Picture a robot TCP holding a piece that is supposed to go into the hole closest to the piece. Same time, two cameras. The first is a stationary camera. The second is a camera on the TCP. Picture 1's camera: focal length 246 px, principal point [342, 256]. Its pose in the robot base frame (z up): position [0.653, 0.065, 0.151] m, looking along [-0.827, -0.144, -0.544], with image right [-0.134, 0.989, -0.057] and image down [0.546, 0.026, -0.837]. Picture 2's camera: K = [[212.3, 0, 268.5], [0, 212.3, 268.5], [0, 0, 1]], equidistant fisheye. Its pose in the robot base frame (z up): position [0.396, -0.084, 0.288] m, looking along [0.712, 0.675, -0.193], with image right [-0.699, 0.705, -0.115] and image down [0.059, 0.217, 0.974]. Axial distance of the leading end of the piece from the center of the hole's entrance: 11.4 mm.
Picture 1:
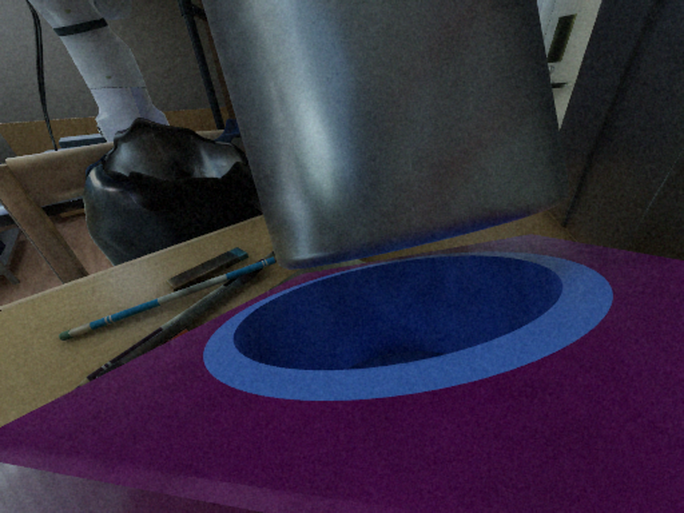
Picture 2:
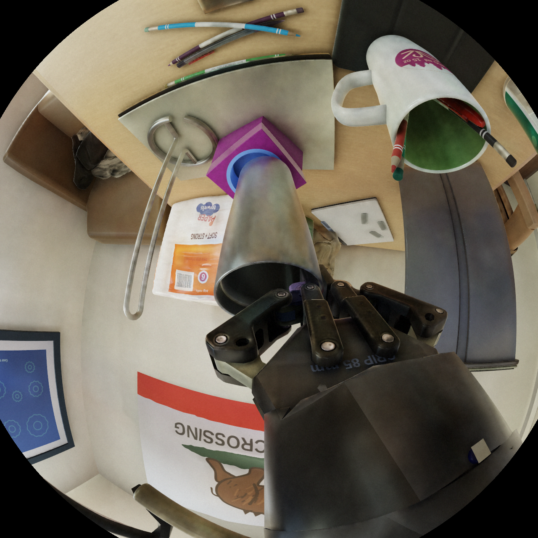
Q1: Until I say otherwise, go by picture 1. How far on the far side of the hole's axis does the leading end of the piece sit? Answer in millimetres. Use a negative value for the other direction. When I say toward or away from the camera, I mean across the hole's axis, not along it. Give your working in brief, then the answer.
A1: Picture 1: leading end at [403, 237], hole at [379, 288]
Picture 2: leading end at [265, 179], hole at [256, 176]
Let g be the gap along the axis, d the offset away from picture 1's camera, and s the offset to the right in picture 1
s ≈ 9.4 mm
In picture 1 it looks 13.0 mm out along the axis: 0.97 g + 0.25 d - 0.02 s = 13.0
In picture 2 it looks 4.6 mm out along the axis: 0.45 g - 0.68 d + 0.58 s = 4.6
Solving: g = 11.3 mm, d = 8.8 mm
=> +8.8
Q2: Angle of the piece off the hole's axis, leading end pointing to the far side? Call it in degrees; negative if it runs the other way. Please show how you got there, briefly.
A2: Leading end at [403, 237]
50 mm back along its center line: [362, 63]
If it were straight, that would be at [368, 58]
The difference has a component of 2.9 px to the far side
At about 2.33 px/mm, that's 2.9 / 2.33 = 1.2 mm
Its tail end leans asin(1.2 / 50) = 1° that way, so its leading end points to the near side
=> -1
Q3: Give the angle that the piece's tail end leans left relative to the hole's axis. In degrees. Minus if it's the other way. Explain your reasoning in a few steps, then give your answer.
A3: Leading end at [403, 237]
50 mm back along its center line: [362, 63]
If it were straight, that would be at [368, 58]
The difference has a component of 6.6 px left
At about 3.76 px/mm, that's 6.6 / 3.76 = 1.8 mm
Its tail end leans asin(1.8 / 50) = 2° that way, so its leading end points right
=> +2
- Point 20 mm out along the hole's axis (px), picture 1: [363, 215]
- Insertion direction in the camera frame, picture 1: [0.22, 0.97, 0.10]
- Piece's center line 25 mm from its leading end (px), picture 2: [265, 188]
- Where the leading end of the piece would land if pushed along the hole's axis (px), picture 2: [265, 176]
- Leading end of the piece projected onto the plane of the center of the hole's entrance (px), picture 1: [410, 275]
